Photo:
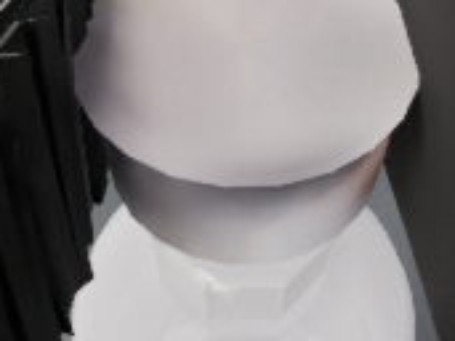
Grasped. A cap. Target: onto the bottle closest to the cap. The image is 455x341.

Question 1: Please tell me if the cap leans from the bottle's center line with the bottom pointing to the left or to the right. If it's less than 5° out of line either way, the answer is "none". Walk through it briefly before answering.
Bottom at (244, 144)
10 mm back along its center line: (245, 86)
If it were straight, that would be at (244, 93)
The difference has a component of 0.9 px to the right
At about 9.57 px/mm, that's 0.9 / 9.57 = 0.1 mm
Its back end leans asin(0.1 / 10) = 1° that way, so its bottom points to the left
Answer: none
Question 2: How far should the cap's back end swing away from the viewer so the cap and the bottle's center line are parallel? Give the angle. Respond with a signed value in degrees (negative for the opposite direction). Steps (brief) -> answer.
Bottom at (244, 144)
10 mm back along its center line: (245, 86)
If it were straight, that would be at (244, 93)
The difference has a component of 7.8 px away from the viewer
At about 7.68 px/mm, that's 7.8 / 7.68 = 1.0 mm
Its back end leans asin(1.0 / 10) = 6° that way, so its bottom points toward the viewer
Answer: -6
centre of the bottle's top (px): (242, 203)
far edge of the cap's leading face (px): (243, 50)
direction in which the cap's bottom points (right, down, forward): [0.04, 0.68, 0.73]
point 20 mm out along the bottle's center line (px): (241, 119)
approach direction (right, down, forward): [0.06, 0.60, 0.79]
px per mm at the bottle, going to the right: 7.4
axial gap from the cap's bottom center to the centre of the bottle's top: 15.0 mm
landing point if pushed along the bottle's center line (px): (245, 203)
